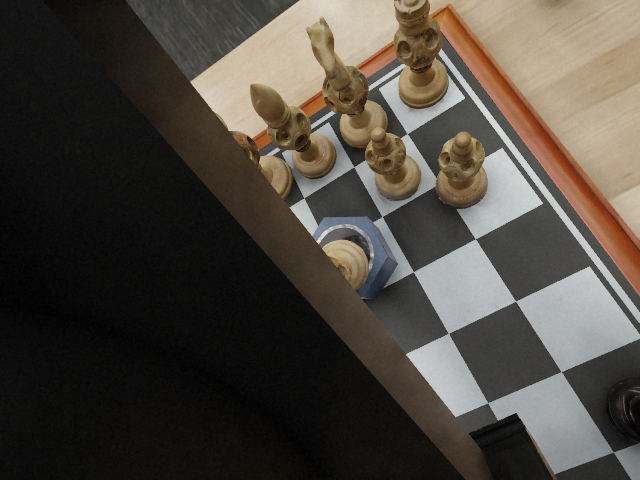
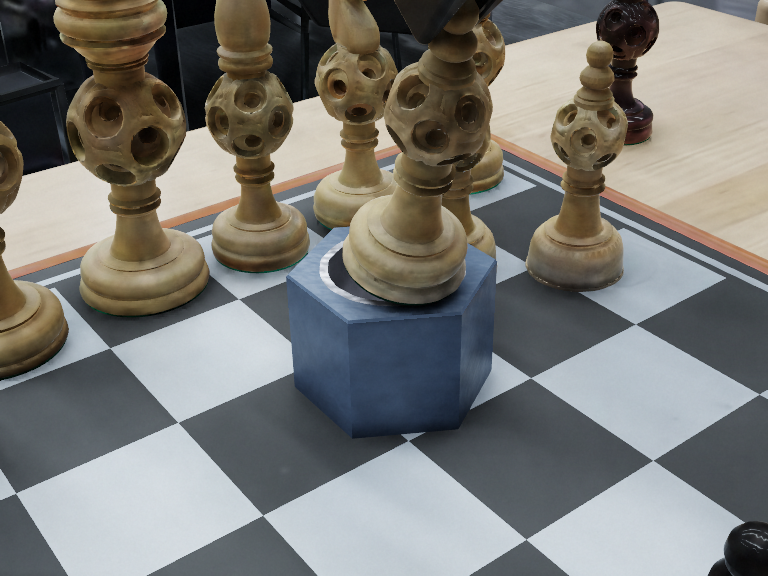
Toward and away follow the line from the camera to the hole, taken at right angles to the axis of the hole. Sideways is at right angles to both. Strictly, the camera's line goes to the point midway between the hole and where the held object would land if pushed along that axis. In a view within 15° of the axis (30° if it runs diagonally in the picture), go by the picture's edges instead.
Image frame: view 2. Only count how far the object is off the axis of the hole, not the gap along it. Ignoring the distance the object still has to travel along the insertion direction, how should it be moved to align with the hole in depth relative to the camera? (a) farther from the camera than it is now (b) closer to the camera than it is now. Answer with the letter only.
a
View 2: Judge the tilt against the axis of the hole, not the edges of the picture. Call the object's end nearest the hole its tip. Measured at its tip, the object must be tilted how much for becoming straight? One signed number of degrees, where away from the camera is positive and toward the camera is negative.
-13.3°
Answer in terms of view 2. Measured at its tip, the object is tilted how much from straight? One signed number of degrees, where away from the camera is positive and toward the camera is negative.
+13.3°
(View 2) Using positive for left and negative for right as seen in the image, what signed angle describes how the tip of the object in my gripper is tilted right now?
8.8°
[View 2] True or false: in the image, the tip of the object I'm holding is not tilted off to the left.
False
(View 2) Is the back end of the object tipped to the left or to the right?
right
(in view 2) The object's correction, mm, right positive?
-2.6 mm
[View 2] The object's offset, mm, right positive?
2.6 mm
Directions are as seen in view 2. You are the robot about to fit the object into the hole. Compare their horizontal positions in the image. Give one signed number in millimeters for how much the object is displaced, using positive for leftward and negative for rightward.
-2.6 mm
